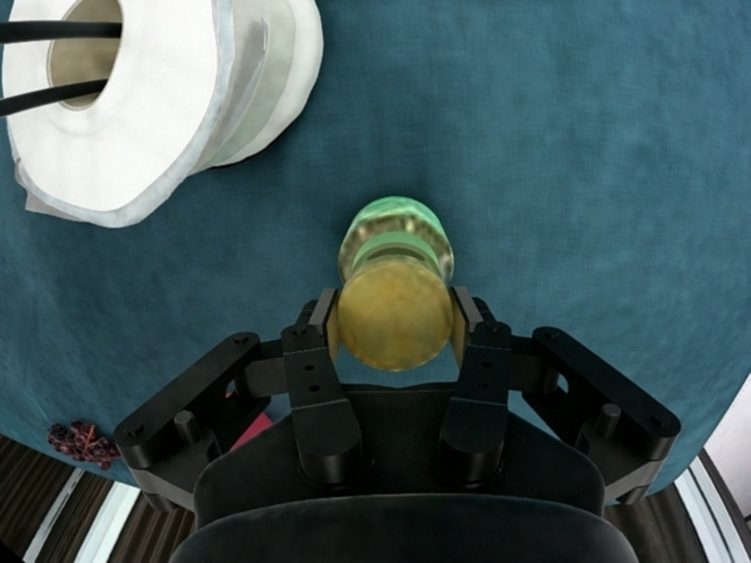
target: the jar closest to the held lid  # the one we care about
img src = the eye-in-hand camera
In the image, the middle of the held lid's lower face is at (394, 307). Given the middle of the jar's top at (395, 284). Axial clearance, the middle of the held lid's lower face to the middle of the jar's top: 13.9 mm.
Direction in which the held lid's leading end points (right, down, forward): [0.04, -0.31, 0.95]
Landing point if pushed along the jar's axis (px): (394, 291)
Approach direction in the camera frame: [0.05, -0.47, 0.88]
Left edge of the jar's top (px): (349, 284)
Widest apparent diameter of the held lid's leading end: 109 px
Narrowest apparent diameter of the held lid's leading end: 100 px
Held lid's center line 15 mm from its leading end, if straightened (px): (394, 327)
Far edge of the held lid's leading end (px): (394, 355)
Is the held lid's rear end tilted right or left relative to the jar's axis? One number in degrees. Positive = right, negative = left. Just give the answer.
1
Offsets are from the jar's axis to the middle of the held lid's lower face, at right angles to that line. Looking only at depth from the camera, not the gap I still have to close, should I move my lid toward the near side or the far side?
Toward the near side.
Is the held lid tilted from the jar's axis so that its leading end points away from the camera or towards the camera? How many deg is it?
Away, 10°
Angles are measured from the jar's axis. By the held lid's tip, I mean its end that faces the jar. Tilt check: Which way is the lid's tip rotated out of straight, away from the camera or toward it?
The tip is rotated 10° away from the camera.
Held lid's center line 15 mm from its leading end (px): (394, 321)
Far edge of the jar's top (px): (395, 322)
